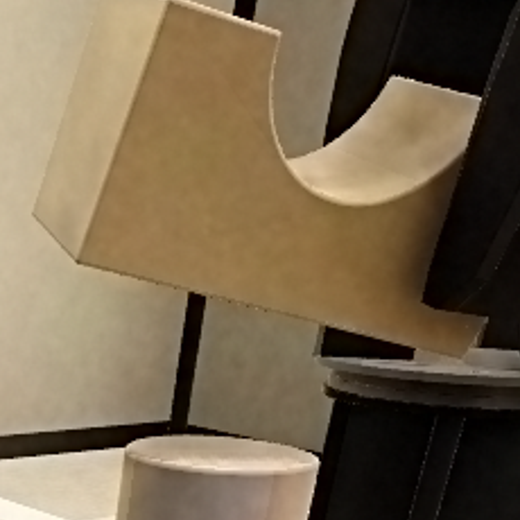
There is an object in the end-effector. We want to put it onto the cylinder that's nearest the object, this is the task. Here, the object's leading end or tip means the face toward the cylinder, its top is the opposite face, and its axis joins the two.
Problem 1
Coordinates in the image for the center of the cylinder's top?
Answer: (220, 448)

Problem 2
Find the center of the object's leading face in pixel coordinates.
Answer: (241, 285)

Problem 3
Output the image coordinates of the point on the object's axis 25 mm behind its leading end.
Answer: (327, 91)

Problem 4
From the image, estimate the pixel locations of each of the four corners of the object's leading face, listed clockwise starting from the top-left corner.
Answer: (30, 214), (371, 302), (464, 361), (76, 264)

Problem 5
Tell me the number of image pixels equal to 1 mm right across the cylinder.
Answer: 6.5

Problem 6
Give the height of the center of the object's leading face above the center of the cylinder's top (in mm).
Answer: 23.3 mm

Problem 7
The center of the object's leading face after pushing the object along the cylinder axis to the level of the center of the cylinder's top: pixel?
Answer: (213, 445)

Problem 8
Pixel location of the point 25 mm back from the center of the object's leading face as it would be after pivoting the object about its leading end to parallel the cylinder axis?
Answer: (276, 85)

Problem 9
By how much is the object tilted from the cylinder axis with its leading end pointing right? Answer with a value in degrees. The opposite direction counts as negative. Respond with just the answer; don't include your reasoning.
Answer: -15

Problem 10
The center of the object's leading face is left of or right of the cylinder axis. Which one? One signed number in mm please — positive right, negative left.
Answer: -1.2

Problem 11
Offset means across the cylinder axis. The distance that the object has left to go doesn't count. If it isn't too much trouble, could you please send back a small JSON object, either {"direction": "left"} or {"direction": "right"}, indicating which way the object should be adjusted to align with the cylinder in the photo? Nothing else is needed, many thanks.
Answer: {"direction": "right"}

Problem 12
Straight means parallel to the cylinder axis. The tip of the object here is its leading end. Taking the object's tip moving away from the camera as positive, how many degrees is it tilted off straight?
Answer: 7°

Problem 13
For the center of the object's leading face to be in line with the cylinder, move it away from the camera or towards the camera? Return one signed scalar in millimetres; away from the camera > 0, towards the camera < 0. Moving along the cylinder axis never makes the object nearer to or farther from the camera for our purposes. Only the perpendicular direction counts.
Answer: -2.6
